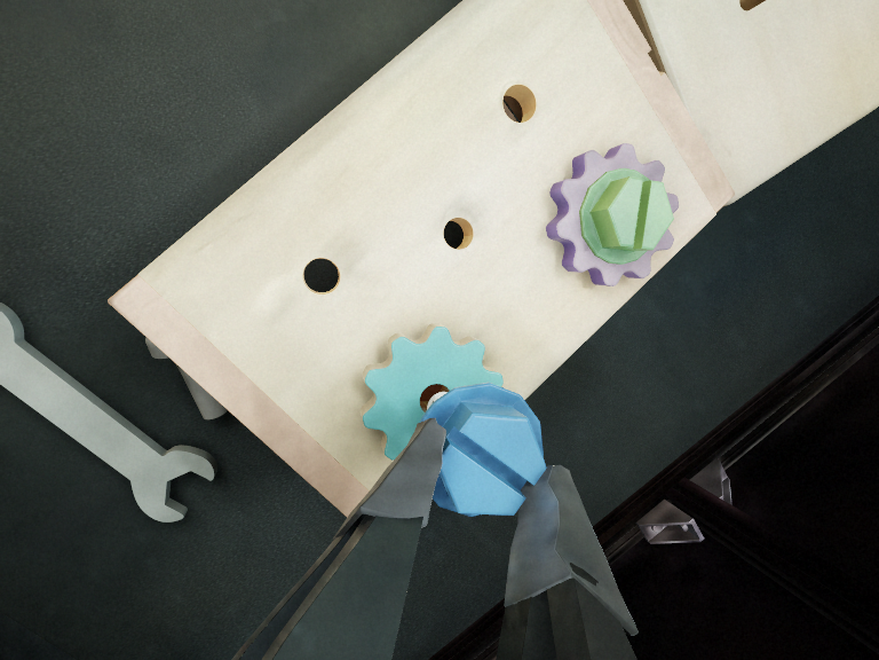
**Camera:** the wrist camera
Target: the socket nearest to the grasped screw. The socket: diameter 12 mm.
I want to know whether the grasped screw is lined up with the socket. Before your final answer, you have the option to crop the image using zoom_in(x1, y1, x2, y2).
zoom_in(400, 350, 520, 470)
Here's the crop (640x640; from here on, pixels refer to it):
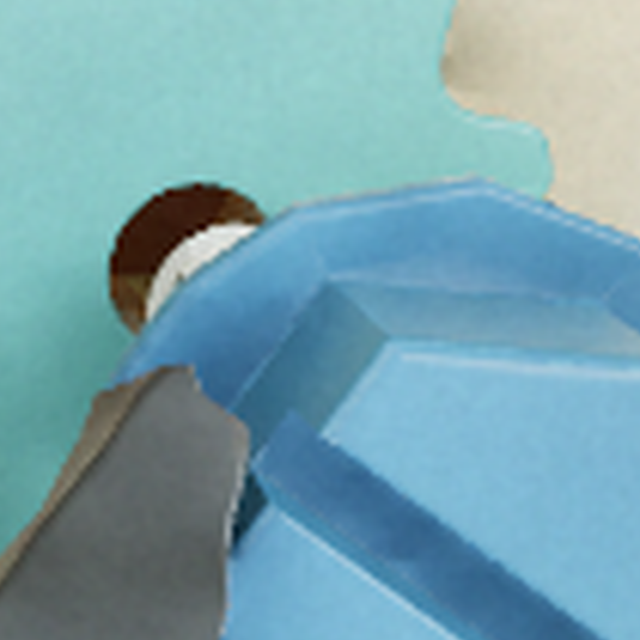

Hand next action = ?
Swing the grasped screw's tail end 3° right and 4° down in the image, pivoting on its leading end. Shift the grasped screw 0.0014 m left and 0.0011 m up in the image. Then push it straight in.

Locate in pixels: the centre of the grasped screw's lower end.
[226, 299]

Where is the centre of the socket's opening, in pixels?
[195, 270]

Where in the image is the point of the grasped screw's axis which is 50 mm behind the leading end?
[446, 543]

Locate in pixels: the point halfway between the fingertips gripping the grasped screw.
[461, 533]

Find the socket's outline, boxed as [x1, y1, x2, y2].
[108, 184, 279, 356]

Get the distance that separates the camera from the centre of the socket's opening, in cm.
17.2 cm

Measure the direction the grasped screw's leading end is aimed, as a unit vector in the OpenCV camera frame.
[-0.20, -0.07, 0.98]

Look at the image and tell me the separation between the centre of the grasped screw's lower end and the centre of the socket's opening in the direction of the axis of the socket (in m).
0.0033 m

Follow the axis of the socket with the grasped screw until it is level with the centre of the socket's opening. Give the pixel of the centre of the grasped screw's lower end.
[214, 285]

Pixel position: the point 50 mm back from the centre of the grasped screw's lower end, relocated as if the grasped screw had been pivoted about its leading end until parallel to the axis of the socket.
[490, 604]
